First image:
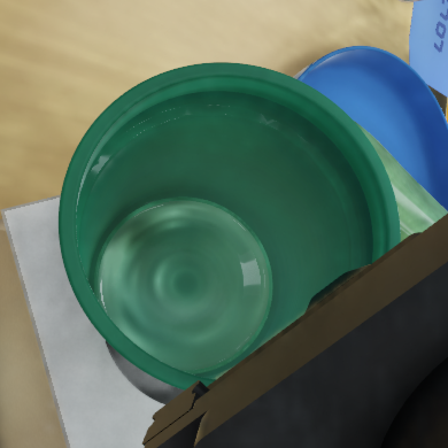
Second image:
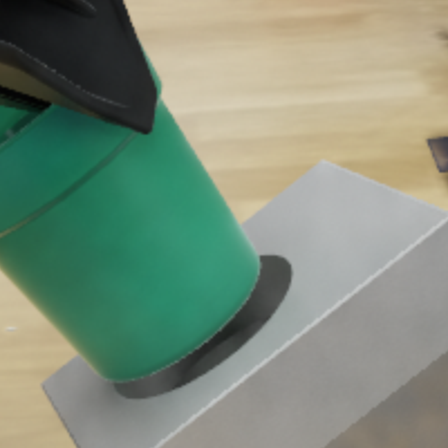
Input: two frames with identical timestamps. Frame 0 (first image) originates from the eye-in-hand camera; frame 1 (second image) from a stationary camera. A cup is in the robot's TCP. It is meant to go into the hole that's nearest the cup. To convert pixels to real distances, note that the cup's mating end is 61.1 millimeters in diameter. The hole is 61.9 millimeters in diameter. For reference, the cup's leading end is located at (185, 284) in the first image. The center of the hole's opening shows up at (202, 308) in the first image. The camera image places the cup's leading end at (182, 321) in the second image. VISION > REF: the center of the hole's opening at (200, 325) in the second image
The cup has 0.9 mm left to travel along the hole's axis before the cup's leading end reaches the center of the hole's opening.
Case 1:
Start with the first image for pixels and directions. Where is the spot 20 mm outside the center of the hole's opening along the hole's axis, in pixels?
(214, 300)
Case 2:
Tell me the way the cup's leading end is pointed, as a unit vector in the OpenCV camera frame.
[-0.26, 0.27, 0.93]
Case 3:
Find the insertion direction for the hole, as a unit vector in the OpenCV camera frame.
[-0.27, 0.25, 0.93]
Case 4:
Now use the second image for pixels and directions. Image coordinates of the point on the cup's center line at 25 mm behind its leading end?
(133, 257)
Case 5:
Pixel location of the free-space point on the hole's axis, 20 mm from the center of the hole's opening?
(160, 273)
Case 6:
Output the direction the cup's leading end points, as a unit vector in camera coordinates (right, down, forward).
[0.61, 0.73, 0.31]
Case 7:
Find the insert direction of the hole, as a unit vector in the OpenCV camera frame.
[0.60, 0.72, 0.34]
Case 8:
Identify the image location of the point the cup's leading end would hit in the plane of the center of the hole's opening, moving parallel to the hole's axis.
(184, 323)
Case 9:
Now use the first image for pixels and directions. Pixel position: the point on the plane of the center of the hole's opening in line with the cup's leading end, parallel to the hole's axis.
(185, 284)
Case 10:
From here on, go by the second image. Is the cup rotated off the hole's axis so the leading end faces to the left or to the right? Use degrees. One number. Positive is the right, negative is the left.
0
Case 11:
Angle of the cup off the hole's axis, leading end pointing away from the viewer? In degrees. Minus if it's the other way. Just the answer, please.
-2
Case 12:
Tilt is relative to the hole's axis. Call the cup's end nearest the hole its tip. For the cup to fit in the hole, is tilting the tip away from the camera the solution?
Yes
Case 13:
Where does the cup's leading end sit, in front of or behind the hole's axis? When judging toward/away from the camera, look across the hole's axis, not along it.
Behind
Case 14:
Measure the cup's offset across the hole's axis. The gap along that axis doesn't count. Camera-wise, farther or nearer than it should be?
Farther
